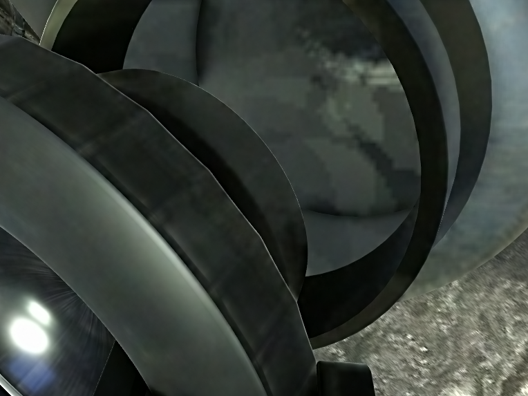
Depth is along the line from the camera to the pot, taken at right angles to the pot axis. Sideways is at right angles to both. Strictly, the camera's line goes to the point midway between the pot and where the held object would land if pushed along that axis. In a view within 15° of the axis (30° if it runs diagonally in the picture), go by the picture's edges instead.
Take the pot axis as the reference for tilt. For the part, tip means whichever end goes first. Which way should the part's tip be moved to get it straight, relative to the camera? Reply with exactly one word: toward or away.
away
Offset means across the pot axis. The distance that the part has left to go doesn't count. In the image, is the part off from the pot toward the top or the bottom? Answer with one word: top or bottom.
bottom
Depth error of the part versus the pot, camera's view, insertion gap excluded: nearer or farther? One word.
farther
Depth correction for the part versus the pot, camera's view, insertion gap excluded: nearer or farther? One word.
nearer
